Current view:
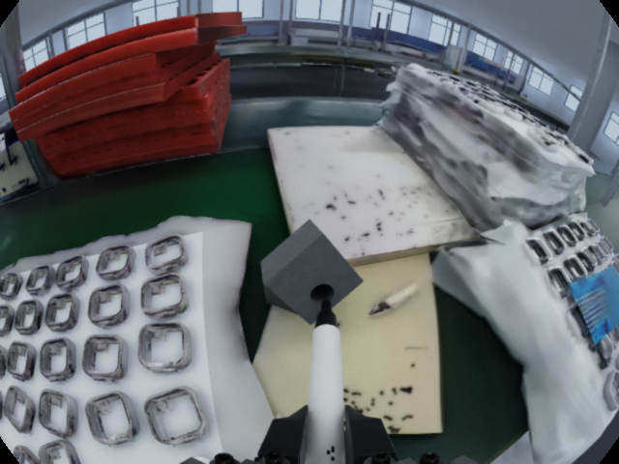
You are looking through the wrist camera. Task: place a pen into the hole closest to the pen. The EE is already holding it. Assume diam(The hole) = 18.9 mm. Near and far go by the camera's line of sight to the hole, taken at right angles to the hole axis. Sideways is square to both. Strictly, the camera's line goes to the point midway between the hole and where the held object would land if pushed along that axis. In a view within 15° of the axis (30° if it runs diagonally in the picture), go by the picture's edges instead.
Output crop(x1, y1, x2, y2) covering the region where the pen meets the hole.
crop(260, 240, 380, 360)
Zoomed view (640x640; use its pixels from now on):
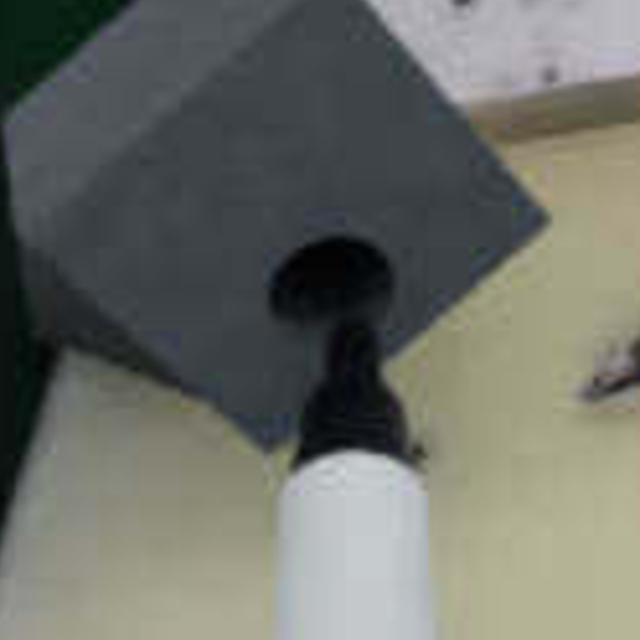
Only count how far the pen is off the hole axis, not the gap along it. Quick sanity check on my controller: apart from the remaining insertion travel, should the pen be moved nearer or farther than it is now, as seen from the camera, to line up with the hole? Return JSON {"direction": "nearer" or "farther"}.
{"direction": "farther"}
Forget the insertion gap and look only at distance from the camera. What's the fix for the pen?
Move it away from the camera.
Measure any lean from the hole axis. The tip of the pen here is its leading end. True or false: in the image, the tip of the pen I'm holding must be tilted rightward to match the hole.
False
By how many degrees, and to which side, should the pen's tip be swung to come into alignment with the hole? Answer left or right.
18 degrees, left
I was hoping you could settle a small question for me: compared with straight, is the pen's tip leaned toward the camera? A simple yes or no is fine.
Yes
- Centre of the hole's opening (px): (331,294)
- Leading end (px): (352,321)
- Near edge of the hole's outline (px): (305,245)
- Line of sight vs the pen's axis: 41 degrees
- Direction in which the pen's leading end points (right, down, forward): [0.05, -0.43, 0.90]
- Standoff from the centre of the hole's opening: 10.9 mm
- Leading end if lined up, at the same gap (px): (353,333)
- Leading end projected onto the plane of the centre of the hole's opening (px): (331,282)
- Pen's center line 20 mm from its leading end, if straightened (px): (397,402)
